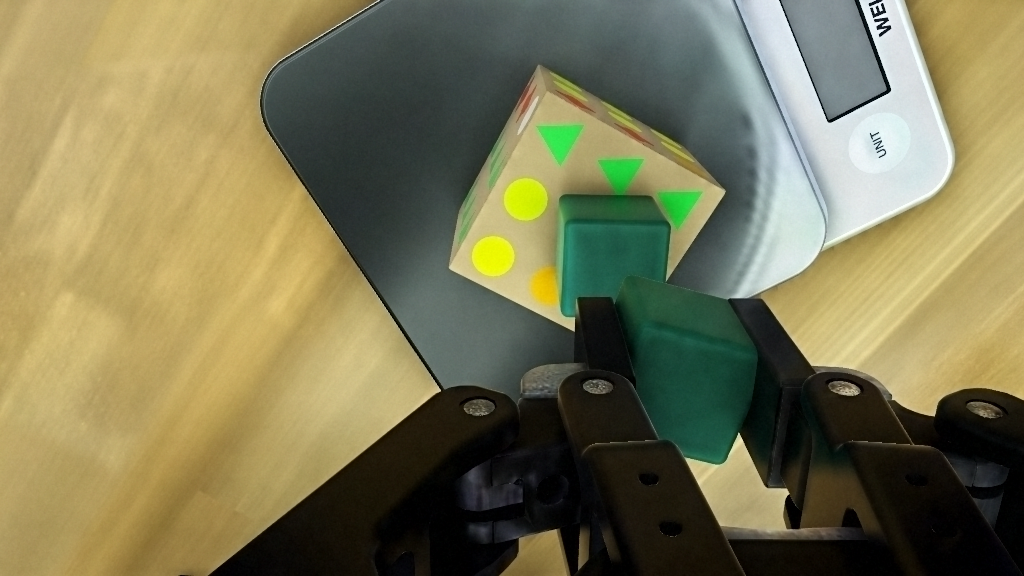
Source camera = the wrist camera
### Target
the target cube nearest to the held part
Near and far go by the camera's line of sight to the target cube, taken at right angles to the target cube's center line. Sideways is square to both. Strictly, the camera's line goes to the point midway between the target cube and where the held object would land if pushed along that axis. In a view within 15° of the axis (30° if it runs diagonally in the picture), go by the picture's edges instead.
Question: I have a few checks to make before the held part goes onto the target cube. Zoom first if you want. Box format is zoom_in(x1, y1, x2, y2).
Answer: zoom_in(500, 160, 790, 450)
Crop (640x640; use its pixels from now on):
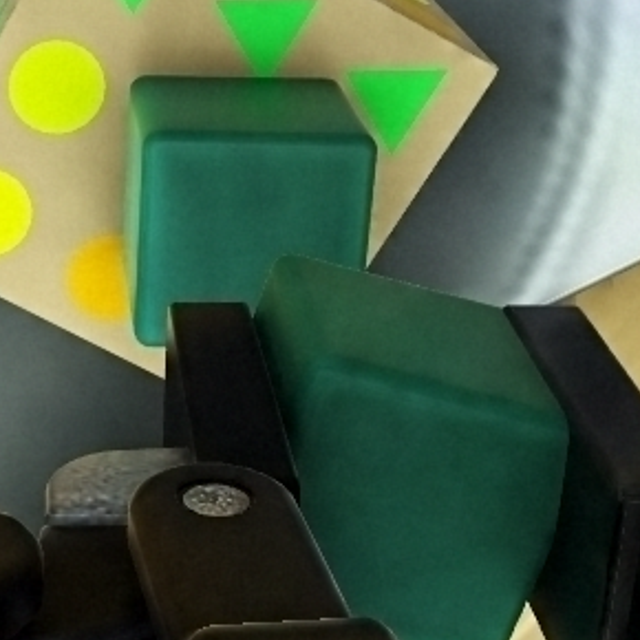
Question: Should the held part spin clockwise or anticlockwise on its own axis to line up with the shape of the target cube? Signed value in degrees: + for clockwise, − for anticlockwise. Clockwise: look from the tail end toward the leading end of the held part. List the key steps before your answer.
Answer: Across its leading end, its midline runs from (233, 361) to (481, 424)
Matched to the target cube, that would run from (227, 391) to (489, 396)
So it's rolled about 14° clockwise
So: -14
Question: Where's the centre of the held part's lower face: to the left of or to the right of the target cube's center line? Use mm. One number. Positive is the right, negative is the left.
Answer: 4.6
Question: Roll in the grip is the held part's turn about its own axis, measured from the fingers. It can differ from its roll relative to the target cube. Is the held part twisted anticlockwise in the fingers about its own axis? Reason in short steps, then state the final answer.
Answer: Across its leading end, its midline runs from (233, 361) to (481, 424)
Square in the fingers, that would run from (227, 392) to (489, 394)
So it's rolled about 15° clockwise
So: no
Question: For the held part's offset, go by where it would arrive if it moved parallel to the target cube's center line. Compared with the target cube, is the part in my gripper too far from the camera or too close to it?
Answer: It's too far from the camera.
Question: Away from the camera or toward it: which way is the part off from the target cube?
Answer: away
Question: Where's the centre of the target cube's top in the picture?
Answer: (255, 248)
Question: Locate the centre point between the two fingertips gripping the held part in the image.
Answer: (367, 396)
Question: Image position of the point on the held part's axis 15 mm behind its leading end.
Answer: (386, 468)
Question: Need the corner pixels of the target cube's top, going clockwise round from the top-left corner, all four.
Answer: (145, 137), (380, 140), (359, 354), (135, 351)
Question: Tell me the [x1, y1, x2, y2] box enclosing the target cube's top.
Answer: [135, 137, 380, 354]
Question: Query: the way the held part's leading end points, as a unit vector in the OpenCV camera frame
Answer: [0.01, -0.39, 0.92]
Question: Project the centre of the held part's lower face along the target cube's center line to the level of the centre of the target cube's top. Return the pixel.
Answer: (314, 288)
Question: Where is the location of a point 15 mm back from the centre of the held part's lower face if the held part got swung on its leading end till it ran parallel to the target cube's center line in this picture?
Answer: (388, 467)
